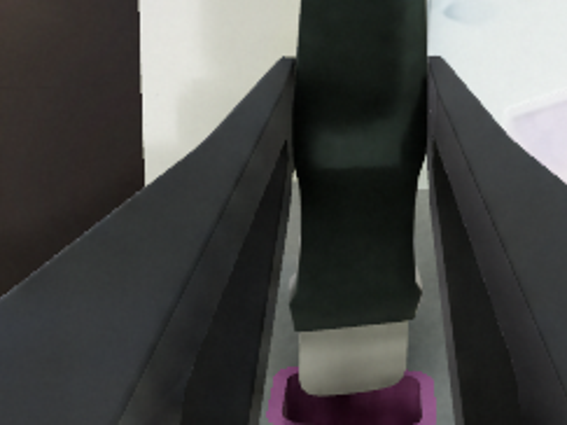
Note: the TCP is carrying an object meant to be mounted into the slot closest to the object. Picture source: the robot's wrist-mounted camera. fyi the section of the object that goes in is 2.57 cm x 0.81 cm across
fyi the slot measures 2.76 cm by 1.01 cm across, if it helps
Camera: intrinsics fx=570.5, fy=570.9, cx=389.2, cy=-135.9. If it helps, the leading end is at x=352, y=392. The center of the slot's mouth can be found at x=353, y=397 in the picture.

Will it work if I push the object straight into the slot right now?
No. Turn the object 8° clockwise, as seen from its tail end. Then slide it straight in.
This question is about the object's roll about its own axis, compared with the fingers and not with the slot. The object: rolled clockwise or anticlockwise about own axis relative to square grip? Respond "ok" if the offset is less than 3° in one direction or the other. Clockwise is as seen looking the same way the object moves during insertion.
Anticlockwise
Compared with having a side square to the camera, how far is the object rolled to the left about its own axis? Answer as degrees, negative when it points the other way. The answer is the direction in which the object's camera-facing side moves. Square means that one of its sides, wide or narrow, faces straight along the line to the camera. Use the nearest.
-6
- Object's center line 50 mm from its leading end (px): x=359, y=156
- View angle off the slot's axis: 40°
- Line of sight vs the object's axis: 41°
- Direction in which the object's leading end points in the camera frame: [-0.03, 0.99, 0.10]
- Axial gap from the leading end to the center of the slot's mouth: 1.8 mm
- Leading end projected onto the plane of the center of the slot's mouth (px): x=352, y=399
